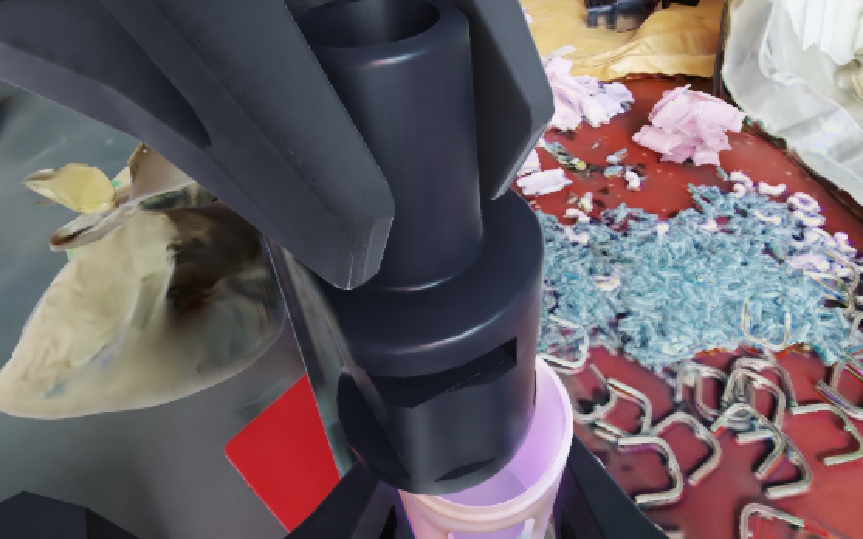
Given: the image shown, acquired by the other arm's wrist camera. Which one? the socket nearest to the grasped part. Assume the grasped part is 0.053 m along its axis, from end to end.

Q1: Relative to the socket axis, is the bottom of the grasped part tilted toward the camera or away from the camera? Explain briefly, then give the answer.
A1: Bottom at [440, 396]
50 mm back along its center line: [376, 56]
If it were straight, that would be at [396, 66]
The difference has a component of 12.3 px away from the camera
At about 5.83 px/mm, that's 12.3 / 5.83 = 2.1 mm
Its upper end leans asin(2.1 / 50) = 2° that way, so its bottom points toward the camera
Answer: Toward

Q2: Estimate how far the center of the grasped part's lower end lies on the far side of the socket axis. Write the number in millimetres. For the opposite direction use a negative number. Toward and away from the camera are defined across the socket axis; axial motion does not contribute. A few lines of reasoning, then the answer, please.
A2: Bottom at [440, 396], socket at [476, 411]
Gap along the axis ≈ 10.5 mm
Pushed straight in, it lands at [444, 428]
Its miss has a component of 13.6 px toward the camera
Scale that way ≈ 6.02 px/mm
Offset = 13.6 / 6.02 = 2.3 mm
Answer: -2.3

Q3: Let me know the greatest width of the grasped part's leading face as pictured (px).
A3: 193 px

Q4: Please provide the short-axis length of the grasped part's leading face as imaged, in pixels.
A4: 173 px

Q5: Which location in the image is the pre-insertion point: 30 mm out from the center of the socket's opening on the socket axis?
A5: [473, 296]
